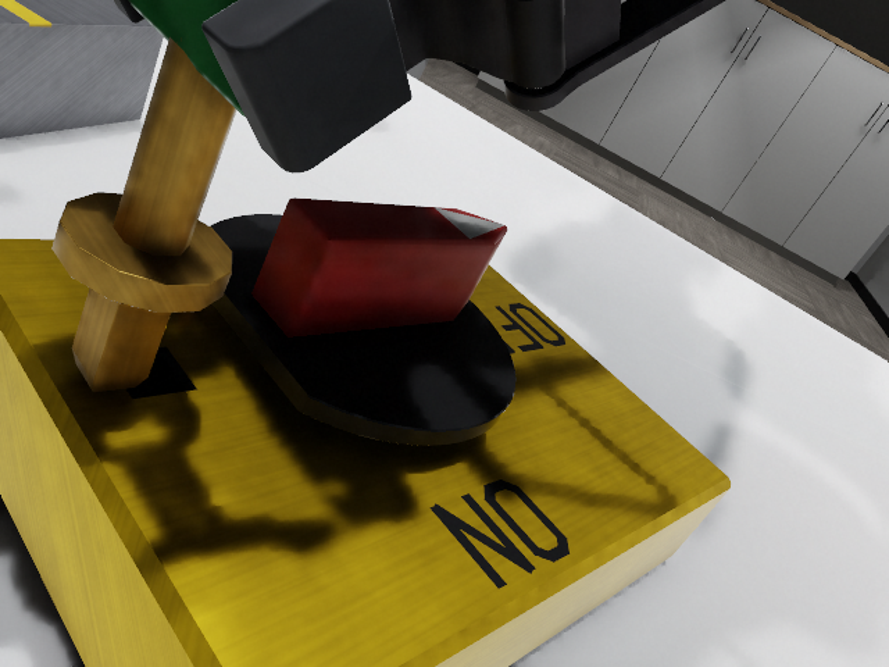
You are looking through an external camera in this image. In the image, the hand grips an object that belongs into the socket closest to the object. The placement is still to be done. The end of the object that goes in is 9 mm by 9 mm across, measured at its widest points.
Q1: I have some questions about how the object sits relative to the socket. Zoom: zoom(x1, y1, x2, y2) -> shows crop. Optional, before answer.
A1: zoom(0, 190, 280, 470)
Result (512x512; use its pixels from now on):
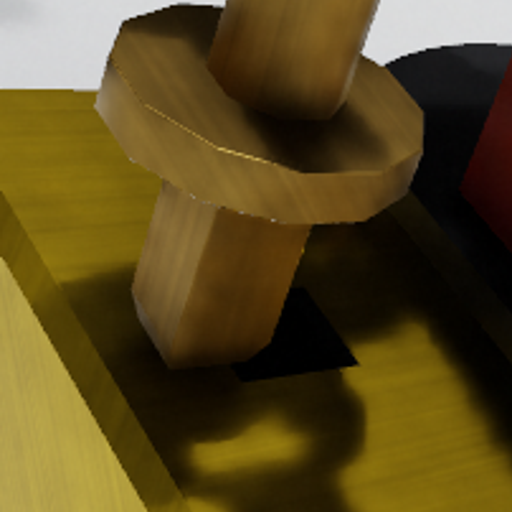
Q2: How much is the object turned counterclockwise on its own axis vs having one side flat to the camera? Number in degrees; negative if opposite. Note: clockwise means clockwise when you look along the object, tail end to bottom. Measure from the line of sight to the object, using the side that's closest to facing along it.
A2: +33.1
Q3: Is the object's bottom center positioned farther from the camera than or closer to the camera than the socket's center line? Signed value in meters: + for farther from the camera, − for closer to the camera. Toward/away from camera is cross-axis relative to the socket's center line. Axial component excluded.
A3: -0.006
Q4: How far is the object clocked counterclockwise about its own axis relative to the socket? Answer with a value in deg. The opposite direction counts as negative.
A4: -0.7
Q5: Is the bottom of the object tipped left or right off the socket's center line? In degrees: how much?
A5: 0.6° left
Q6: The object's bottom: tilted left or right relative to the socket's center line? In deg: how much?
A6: 0.6° left
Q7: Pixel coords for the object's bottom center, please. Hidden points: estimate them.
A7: (193, 341)
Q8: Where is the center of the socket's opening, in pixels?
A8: (274, 332)
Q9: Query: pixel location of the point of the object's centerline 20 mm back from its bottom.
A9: (253, 155)
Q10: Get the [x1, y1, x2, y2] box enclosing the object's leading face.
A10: [129, 308, 255, 376]
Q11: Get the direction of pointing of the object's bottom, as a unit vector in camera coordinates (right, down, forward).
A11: [-0.44, 0.78, 0.44]
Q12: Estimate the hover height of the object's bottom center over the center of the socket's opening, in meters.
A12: 0.001
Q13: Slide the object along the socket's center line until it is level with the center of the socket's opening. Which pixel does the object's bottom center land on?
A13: (190, 349)
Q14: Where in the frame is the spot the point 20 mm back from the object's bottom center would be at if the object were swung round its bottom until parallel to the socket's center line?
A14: (250, 155)
